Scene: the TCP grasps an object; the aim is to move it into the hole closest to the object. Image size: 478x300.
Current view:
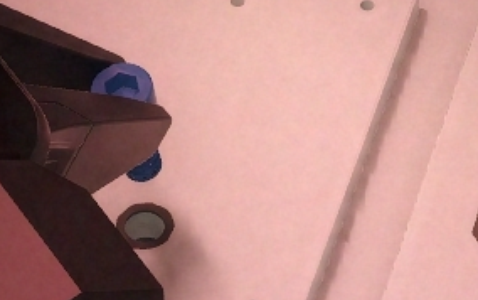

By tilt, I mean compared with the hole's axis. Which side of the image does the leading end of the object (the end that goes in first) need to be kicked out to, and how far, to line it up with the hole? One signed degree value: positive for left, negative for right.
8°
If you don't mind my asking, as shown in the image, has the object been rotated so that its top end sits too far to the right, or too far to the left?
Its top end sits 8° too far to the left.
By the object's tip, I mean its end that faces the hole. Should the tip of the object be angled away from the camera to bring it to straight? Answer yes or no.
no
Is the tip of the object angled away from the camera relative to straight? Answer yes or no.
yes
